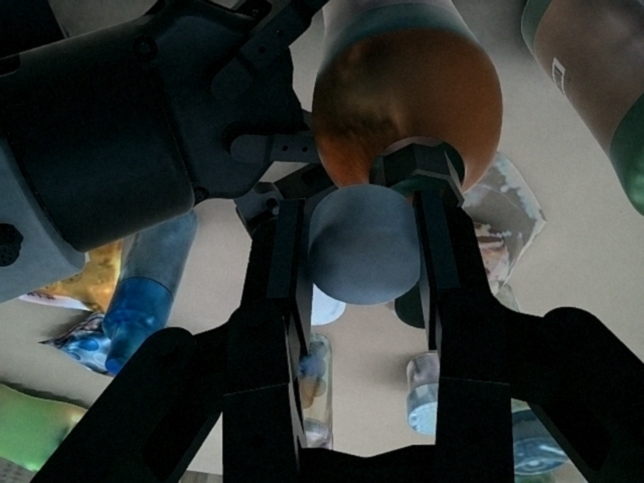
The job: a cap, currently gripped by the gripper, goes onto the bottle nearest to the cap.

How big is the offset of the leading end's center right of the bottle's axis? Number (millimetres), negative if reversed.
-16.0

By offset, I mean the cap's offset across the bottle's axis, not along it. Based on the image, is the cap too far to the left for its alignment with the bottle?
Yes

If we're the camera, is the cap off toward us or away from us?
away from us

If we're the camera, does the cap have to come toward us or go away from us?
toward us

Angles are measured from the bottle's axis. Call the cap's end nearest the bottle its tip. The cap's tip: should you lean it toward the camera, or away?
away

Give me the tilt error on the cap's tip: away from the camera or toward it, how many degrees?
Toward the camera, 3.1°
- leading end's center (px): (363, 224)
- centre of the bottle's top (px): (420, 205)
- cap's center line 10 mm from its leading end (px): (364, 249)
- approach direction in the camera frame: [0.01, -0.65, 0.76]
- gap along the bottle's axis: 3.6 mm
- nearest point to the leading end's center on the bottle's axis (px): (421, 213)
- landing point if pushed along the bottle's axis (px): (363, 216)
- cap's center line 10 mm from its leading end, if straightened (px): (365, 248)
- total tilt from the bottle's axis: 3.4°
